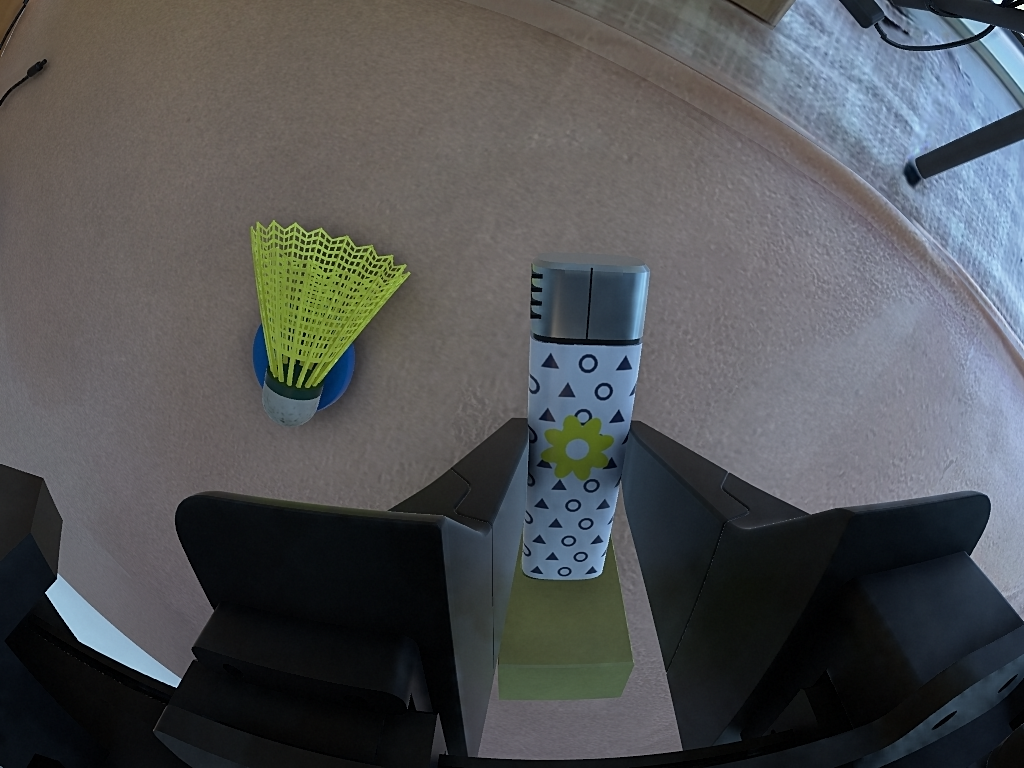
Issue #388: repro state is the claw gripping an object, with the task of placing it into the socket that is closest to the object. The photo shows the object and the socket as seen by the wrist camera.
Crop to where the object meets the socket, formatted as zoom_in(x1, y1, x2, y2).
zoom_in(340, 180, 790, 630)
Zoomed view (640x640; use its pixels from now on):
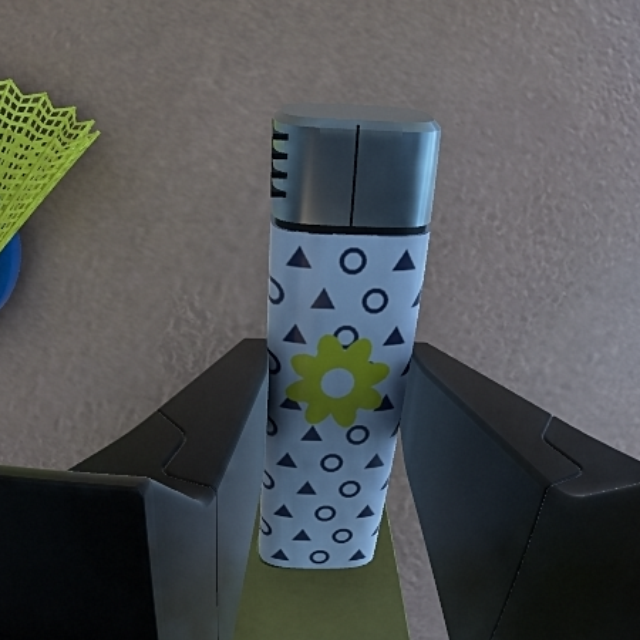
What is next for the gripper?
Move the object 2 mm to the left and 15 mm further from the camera. Then guide it straight in.
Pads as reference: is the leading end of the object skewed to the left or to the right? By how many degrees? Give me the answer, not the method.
0.1 degrees right
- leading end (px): (315, 548)
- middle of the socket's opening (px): (308, 547)
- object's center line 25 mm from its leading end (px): (327, 455)
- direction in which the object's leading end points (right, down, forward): [-0.01, 0.89, 0.46]
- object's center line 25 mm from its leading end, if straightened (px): (325, 455)
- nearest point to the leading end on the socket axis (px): (313, 494)
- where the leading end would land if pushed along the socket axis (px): (309, 599)
